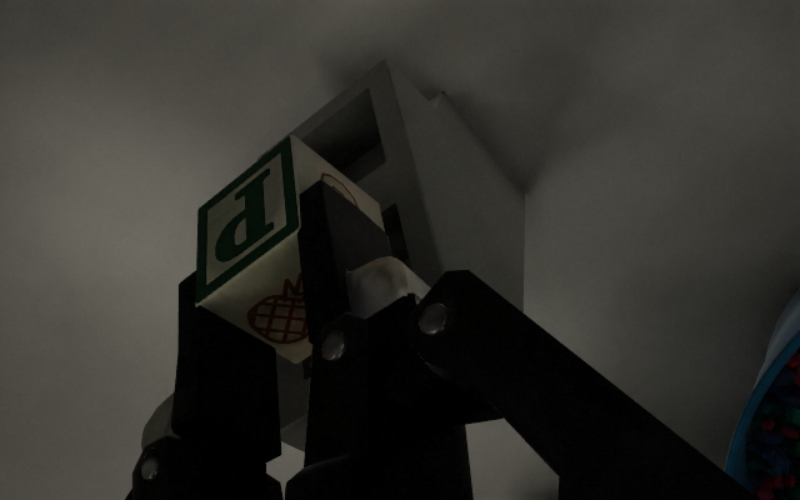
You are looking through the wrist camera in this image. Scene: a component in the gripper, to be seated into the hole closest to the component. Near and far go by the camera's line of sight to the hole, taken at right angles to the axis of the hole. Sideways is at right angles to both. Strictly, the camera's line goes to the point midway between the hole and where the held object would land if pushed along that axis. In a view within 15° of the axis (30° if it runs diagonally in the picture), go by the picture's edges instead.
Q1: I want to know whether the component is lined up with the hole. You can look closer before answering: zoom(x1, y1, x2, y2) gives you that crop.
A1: zoom(160, 160, 470, 470)
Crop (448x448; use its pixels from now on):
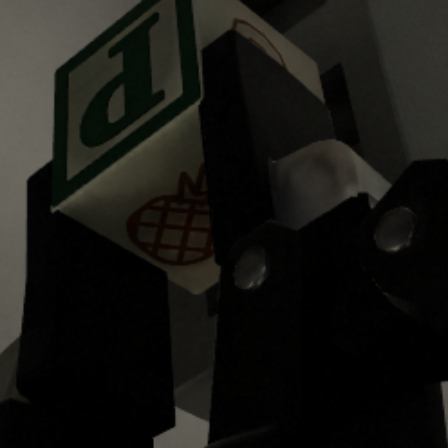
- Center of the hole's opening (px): (276, 186)
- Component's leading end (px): (260, 177)
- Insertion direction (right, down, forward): [0.61, 0.48, 0.63]
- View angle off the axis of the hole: 52°
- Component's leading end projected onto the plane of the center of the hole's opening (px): (285, 195)

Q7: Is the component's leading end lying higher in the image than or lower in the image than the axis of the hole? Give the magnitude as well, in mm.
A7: 0 mm

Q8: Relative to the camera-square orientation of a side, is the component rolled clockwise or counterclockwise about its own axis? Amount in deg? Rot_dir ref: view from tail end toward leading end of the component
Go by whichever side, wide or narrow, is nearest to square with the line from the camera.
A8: Clockwise, 33°

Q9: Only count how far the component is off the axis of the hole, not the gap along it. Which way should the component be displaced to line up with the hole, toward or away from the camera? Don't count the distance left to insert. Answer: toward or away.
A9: away

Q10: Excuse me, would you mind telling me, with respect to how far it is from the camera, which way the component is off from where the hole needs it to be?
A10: Too near the camera

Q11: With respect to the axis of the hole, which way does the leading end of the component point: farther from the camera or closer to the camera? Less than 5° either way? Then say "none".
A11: none

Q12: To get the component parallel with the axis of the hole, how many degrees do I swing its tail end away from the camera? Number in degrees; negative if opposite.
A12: -1

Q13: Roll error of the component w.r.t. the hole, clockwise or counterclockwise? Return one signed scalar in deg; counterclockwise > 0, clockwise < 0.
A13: 0
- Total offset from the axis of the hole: 3 mm
